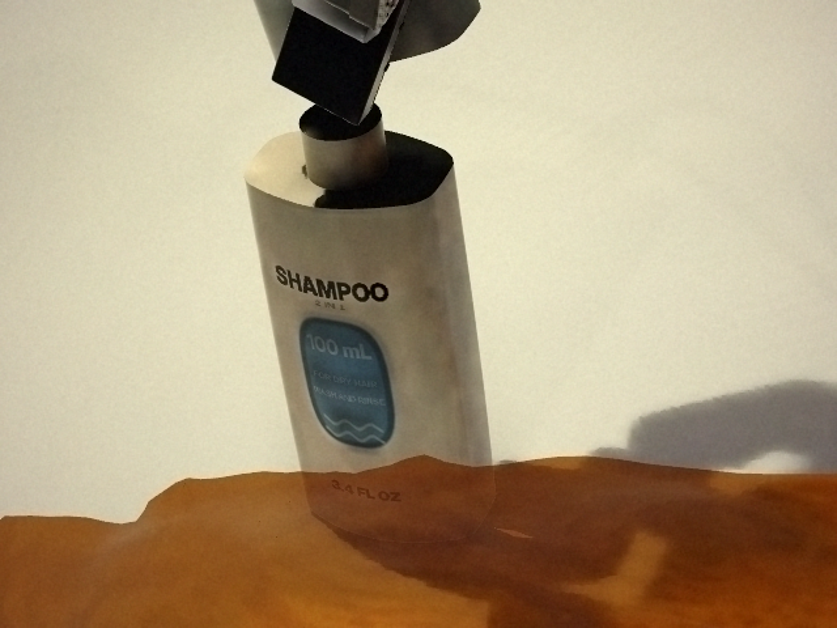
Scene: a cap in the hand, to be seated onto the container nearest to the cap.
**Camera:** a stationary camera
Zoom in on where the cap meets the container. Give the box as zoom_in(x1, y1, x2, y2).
zoom_in(230, 0, 570, 340)
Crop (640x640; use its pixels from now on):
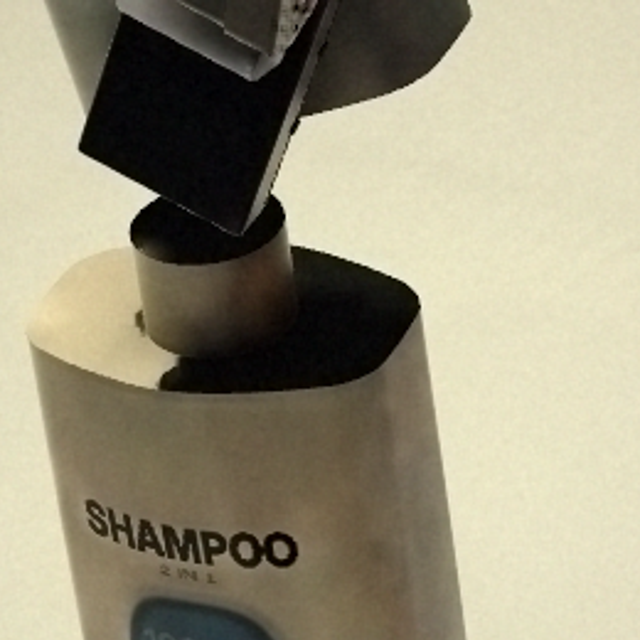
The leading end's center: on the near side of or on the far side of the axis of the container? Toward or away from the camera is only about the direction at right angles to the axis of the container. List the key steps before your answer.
Leading end at (275, 62), container at (206, 222)
Gap along the axis ≈ 17.7 mm
Pushed straight on, it lands at (296, 195)
Its miss has a component of 13.0 px to the far side
Scale that way ≈ 4.53 px/mm
Offset = 13.0 / 4.53 = 2.9 mm
Final answer: Far side
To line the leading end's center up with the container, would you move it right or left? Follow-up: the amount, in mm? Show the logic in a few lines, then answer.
Leading end at (275, 62), container at (206, 222)
Gap along the axis ≈ 17.7 mm
Pushed straight on, it lands at (296, 195)
Its miss has a component of 92.7 px right
Scale that way ≈ 8.72 px/mm
Offset = 92.7 / 8.72 = 10.6 mm
Final answer: 10.6 mm left
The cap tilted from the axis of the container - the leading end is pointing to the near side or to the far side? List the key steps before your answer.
If it were straight, the cap would be seen about 60° from end-on
It's seen about 67° from end-on
Its back end leans 67 - 60 = 7° to the far side, so its leading end points to the near side
Final answer: Near side
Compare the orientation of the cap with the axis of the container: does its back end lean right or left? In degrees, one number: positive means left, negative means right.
10
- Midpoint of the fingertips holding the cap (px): (238, 100)
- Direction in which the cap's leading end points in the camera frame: [0.30, 0.82, 0.49]
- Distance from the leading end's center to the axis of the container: 11.0 mm
